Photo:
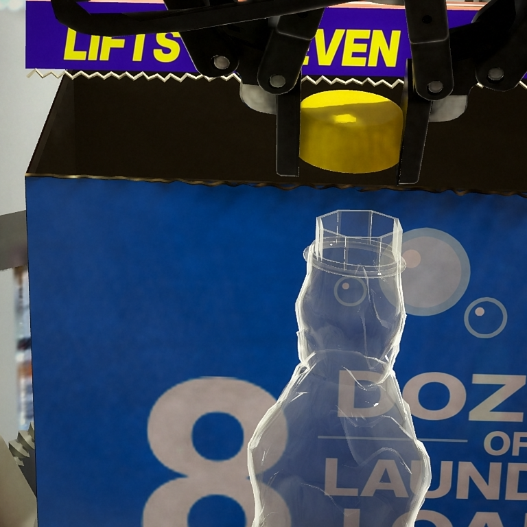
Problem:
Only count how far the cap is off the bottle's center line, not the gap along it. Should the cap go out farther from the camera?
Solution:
Yes

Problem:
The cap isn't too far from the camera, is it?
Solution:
No, it isn't.

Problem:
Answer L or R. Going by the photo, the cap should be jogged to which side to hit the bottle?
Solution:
R

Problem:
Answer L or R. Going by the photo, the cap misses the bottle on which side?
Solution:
L

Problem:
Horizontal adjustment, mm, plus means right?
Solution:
5.1 mm

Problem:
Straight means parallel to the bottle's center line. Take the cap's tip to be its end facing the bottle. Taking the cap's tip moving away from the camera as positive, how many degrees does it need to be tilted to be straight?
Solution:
-7°
